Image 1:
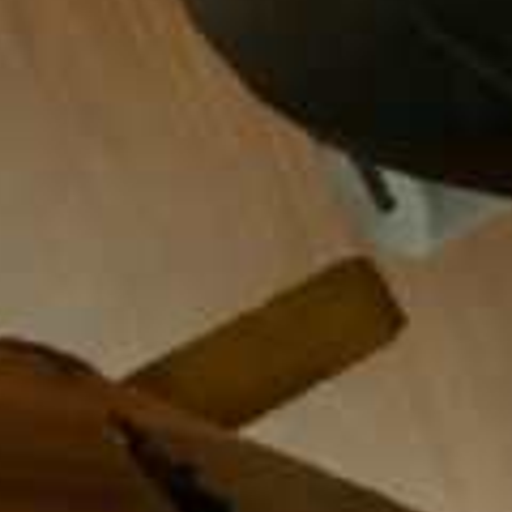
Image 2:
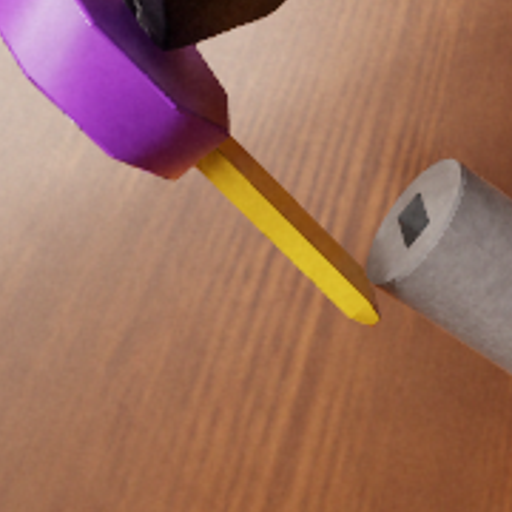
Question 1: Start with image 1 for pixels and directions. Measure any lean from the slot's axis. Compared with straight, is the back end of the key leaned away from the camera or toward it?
Toward the camera
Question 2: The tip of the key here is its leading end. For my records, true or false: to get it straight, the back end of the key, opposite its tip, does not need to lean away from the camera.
False
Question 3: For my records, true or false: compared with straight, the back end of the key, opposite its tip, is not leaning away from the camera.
True
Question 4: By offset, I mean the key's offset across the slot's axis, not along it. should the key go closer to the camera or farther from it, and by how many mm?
closer to the camera, 8 mm
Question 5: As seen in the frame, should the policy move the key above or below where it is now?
Above
